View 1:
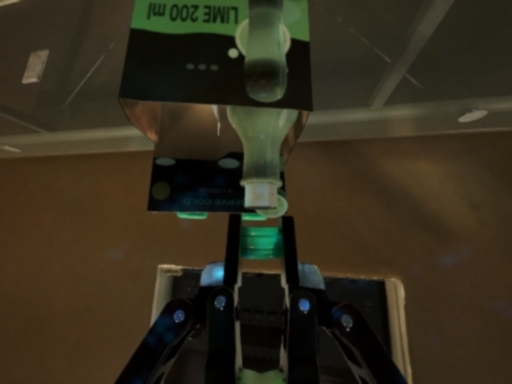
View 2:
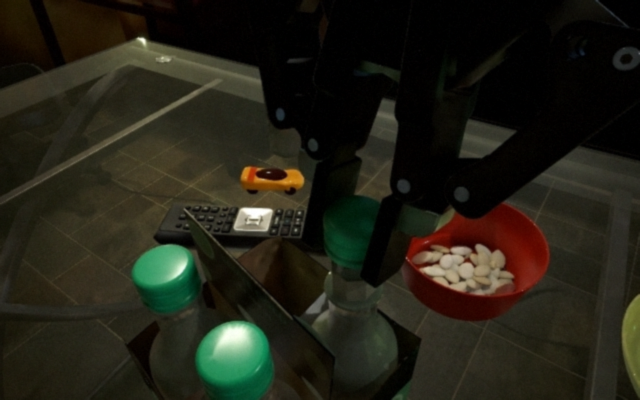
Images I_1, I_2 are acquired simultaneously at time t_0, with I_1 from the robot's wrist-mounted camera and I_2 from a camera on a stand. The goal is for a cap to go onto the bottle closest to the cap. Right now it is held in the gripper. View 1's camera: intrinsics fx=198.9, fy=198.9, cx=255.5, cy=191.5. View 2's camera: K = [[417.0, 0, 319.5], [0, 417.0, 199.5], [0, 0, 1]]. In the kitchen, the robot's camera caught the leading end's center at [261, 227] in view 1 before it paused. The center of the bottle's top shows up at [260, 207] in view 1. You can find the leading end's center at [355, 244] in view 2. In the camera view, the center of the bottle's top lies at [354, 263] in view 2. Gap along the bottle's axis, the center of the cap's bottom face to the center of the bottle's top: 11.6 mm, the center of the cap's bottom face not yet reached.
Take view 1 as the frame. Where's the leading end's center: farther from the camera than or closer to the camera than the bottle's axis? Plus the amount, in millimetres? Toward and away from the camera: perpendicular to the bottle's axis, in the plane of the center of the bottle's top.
0 mm
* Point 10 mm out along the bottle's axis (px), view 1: [260, 224]
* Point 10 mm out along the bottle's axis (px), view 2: [354, 247]
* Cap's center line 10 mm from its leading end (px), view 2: [356, 227]
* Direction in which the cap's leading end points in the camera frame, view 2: [0.03, 0.75, 0.66]
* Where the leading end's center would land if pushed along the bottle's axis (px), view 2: [355, 263]
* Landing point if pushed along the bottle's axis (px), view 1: [261, 208]
